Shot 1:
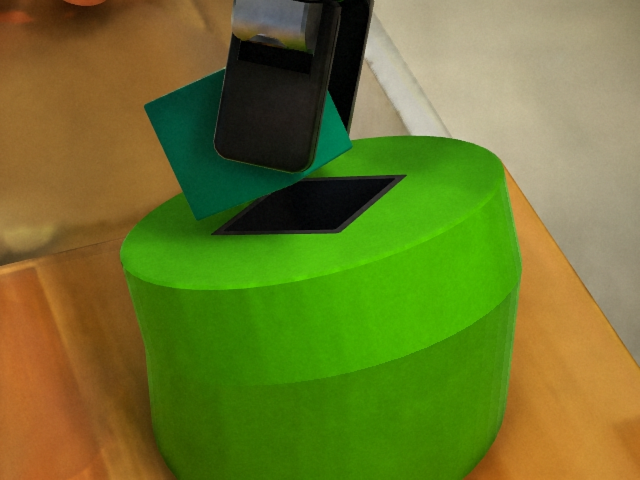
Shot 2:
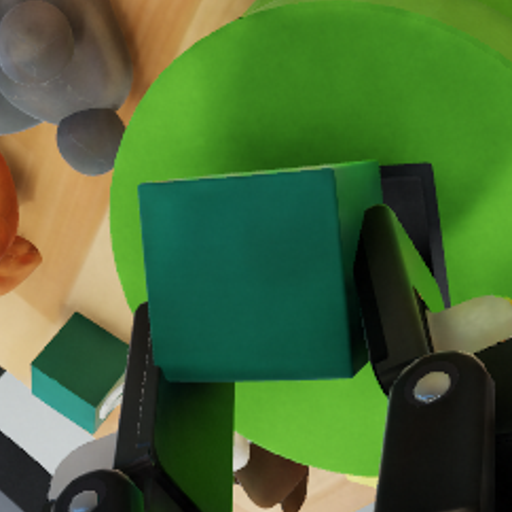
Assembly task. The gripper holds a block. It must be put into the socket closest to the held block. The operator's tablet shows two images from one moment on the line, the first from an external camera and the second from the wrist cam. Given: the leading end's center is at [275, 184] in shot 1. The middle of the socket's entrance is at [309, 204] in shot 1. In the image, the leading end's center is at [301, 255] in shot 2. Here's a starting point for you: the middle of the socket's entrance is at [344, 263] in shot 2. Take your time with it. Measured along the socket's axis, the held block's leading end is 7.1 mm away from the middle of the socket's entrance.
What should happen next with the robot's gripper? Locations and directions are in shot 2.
Swing the block's rear end 17° toward the bottom of the picture, pivoting on its leading end. Move the block 5 mm to the right and 4 mm toward the bottom of the picture. Then push it straight in.
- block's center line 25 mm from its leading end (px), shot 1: [230, 84]
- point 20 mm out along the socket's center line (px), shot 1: [290, 123]
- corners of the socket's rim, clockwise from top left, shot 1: [222, 231], [286, 181], [396, 178], [335, 229]
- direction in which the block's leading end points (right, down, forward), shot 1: [0.41, 0.90, 0.12]
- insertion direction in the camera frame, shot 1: [0.22, 0.92, 0.34]
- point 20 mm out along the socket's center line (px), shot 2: [306, 316]
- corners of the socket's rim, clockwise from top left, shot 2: [247, 184], [420, 175], [442, 340], [275, 340]
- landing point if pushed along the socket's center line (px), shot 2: [315, 238]
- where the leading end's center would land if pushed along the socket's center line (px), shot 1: [282, 212]
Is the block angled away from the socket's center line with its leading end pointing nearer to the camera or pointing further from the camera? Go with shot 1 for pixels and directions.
nearer
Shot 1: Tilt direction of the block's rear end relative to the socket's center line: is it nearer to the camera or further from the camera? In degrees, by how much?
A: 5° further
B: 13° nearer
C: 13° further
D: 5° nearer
C
